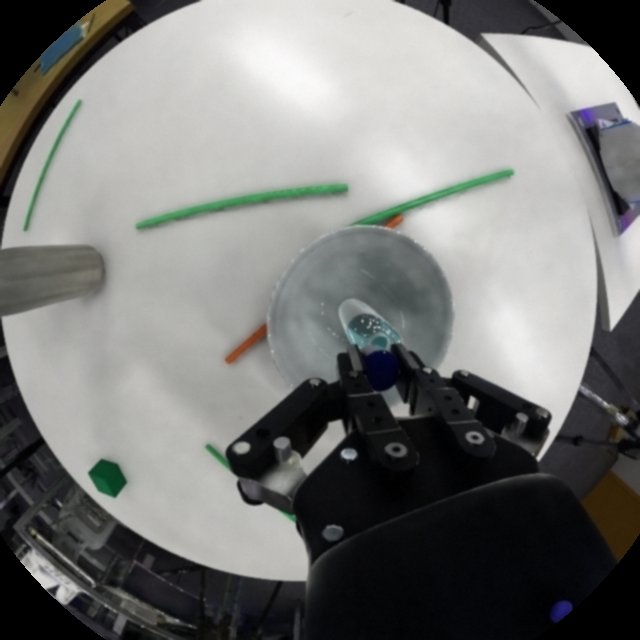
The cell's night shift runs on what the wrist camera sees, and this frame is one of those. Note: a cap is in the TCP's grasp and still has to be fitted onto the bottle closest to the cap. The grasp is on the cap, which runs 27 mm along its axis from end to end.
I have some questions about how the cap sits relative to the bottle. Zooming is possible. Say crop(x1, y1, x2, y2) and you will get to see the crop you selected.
crop(320, 290, 420, 390)
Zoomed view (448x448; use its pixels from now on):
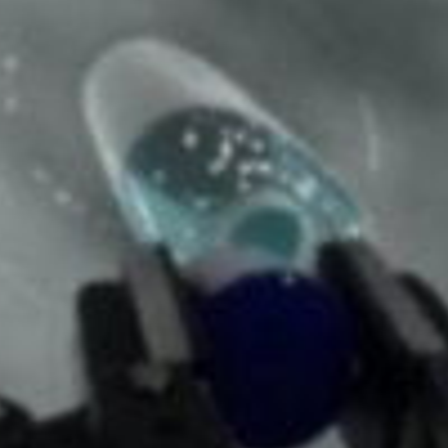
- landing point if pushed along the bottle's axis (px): (207, 281)
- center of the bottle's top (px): (260, 235)
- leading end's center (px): (230, 323)
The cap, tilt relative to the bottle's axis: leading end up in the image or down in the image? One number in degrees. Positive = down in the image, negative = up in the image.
9
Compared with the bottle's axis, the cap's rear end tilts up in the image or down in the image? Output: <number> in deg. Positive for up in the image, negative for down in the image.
9
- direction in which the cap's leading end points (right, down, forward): [-0.01, -0.05, 1.00]
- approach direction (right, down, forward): [-0.01, -0.21, 0.98]
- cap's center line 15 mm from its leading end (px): (252, 346)
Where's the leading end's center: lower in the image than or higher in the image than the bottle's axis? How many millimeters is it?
7.6 mm lower
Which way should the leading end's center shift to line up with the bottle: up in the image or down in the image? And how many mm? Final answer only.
7.6 mm up
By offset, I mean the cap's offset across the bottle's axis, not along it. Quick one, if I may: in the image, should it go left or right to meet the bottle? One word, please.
right
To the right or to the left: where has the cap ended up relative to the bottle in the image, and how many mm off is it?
To the left, 8.3 mm
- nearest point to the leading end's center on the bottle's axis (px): (288, 273)
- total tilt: 9°
